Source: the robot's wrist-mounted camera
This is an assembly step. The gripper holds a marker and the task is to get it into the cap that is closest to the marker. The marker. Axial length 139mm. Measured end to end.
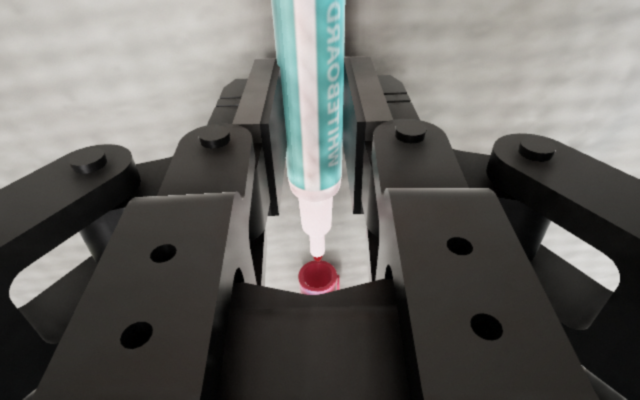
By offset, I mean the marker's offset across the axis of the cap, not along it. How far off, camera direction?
2 mm too close to the camera.
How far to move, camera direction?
2 mm away from the camera.
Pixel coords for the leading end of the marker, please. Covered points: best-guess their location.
(317, 259)
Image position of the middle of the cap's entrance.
(317, 274)
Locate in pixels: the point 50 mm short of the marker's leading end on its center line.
(313, 151)
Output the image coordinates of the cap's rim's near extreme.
(318, 287)
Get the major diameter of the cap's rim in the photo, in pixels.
29 px
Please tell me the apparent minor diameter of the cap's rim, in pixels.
24 px
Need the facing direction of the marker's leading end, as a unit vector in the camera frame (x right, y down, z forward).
[0.02, 0.73, 0.69]
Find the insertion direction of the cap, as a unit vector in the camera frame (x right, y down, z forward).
[0.03, 0.73, 0.68]
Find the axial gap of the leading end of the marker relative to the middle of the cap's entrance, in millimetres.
12 mm
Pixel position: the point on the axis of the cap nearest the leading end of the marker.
(316, 256)
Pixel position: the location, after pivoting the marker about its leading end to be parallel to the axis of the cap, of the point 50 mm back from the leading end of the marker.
(312, 150)
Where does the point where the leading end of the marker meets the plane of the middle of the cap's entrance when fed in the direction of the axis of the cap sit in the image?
(318, 278)
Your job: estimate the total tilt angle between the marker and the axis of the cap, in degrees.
1°
